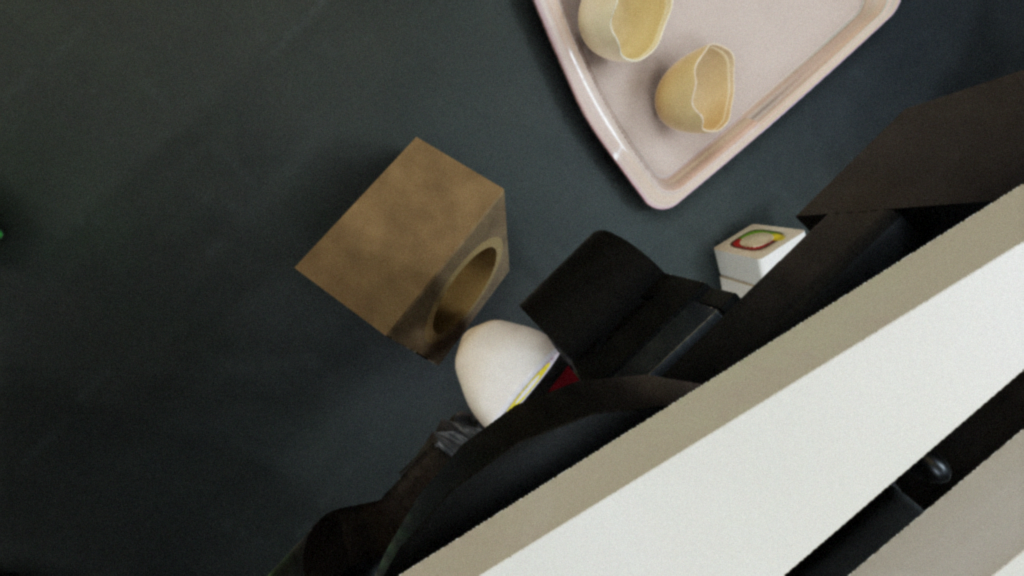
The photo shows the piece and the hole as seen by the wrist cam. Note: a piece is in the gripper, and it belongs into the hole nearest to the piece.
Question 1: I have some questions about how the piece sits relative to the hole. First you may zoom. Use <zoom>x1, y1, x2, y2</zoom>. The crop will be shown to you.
<zoom>260, 180, 540, 460</zoom>
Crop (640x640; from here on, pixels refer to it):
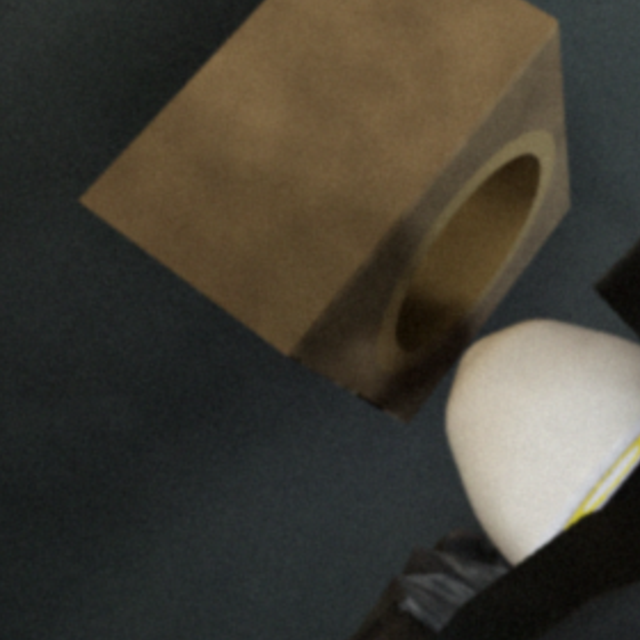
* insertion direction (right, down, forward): [-0.82, -0.54, 0.19]
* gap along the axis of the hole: 9.3 mm
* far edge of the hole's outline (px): (494, 275)
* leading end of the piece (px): (469, 350)
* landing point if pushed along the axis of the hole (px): (425, 319)
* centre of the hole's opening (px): (472, 254)

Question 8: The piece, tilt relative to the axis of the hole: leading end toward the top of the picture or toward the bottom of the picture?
up

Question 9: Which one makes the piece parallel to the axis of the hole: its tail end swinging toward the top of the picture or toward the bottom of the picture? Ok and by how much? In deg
up, 6°

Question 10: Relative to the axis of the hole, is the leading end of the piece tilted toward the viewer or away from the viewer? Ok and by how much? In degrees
away, 5°

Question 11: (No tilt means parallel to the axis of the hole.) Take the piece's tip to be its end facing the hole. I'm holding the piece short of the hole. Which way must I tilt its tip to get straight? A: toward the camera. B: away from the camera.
A
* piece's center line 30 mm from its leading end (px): (605, 472)
